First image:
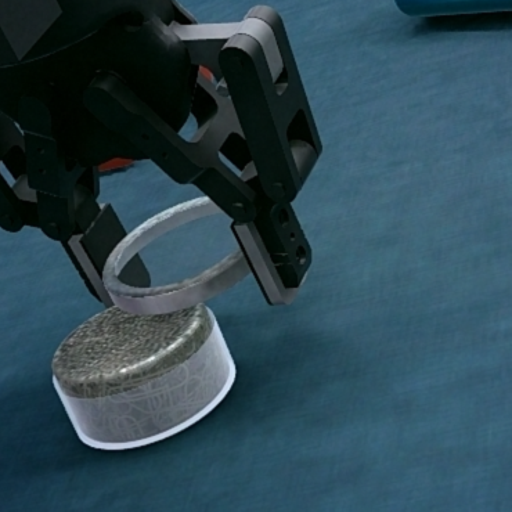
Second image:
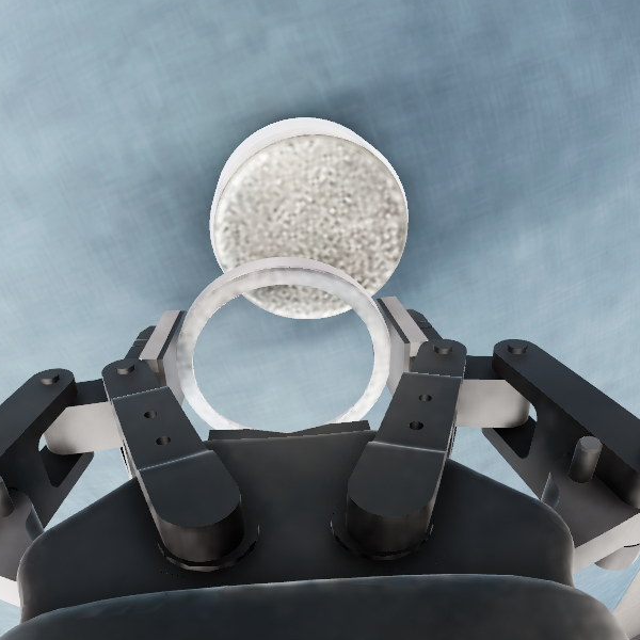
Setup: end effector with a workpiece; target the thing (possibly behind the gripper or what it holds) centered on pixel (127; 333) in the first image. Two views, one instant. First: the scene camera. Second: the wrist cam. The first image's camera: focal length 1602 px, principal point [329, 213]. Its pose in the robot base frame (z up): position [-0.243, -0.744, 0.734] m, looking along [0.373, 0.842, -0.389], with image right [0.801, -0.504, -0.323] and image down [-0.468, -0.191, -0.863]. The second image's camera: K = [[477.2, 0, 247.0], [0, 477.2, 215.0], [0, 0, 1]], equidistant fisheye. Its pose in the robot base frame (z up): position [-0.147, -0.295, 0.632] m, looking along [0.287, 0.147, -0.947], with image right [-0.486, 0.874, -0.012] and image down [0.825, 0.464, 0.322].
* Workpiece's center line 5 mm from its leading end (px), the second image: [284, 363]
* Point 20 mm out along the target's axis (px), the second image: [323, 265]

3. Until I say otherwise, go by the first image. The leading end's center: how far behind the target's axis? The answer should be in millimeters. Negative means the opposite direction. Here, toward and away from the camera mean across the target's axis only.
20.3

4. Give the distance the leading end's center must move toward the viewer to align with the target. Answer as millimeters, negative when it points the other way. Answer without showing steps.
20.3
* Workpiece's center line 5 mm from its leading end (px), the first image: [186, 249]
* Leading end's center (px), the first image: [192, 260]
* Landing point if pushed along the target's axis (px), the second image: [282, 342]
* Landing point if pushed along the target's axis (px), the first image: [198, 276]

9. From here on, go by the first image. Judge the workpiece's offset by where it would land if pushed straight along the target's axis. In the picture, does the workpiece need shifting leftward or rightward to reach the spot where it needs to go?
It needs shifting leftward.

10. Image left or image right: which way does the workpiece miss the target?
Image right
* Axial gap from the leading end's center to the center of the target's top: 6.6 mm
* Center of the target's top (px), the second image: [313, 235]

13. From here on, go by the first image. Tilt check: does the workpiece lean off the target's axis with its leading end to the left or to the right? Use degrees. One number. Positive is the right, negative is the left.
3

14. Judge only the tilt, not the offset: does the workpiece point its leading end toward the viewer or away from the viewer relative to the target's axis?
Away

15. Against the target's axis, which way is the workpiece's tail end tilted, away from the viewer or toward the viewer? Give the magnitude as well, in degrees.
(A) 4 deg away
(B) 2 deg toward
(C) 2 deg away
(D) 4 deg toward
D
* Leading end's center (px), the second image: [283, 354]
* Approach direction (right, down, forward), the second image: [0.01, -0.32, 0.95]
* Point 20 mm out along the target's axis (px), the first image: [105, 283]

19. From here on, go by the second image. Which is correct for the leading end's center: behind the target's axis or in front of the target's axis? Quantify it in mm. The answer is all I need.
33.6 mm behind

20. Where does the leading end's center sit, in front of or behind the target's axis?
Behind
